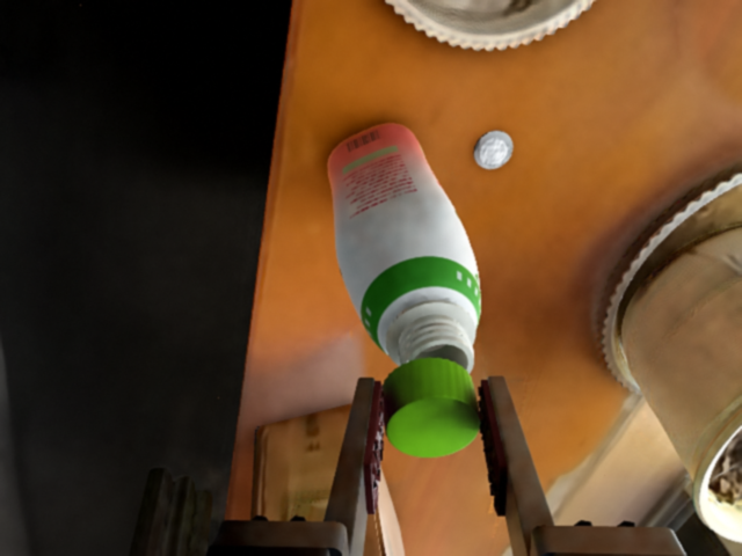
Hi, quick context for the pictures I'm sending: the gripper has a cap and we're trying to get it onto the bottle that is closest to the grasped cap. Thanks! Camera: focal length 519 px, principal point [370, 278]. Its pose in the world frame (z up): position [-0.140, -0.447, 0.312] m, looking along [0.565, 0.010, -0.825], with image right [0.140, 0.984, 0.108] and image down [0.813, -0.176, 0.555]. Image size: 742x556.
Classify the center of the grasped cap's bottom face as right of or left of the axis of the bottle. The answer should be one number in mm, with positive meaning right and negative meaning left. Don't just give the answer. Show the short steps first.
Leading end at [426, 390], bottle at [439, 366]
Gap along the axis ≈ 8.2 mm
Pushed straight on, it lands at [422, 373]
Its miss has a component of 18.4 px left
Scale that way ≈ 2.84 px/mm
Offset = 18.4 / 2.84 = 6.5 mm
=> -6.5
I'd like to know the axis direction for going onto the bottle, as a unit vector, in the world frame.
[0.00, 0.00, -1.00]
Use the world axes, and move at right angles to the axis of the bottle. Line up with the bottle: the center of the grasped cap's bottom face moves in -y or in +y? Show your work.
Move right ≈ 6.5 mm, along [-0.13, 0.99, 0.00]
Move away from the camera ≈ -1.1 mm, along [0.99, 0.13, 0.00]
y: 6.5 × 0.99 + -1.1 × 0.13 = 6.3 mm
=> +y
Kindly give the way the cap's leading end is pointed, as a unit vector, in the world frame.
[-0.02, 0.07, -1.00]
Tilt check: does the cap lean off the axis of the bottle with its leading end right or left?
Right
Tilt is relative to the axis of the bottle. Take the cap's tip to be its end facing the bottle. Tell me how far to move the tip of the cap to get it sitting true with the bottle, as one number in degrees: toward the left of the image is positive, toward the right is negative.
4°
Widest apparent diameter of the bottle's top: 70 px
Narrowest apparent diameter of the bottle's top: 49 px
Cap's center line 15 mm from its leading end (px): [432, 426]
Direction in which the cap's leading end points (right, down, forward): [-0.04, -0.58, 0.81]
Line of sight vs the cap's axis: 49 degrees
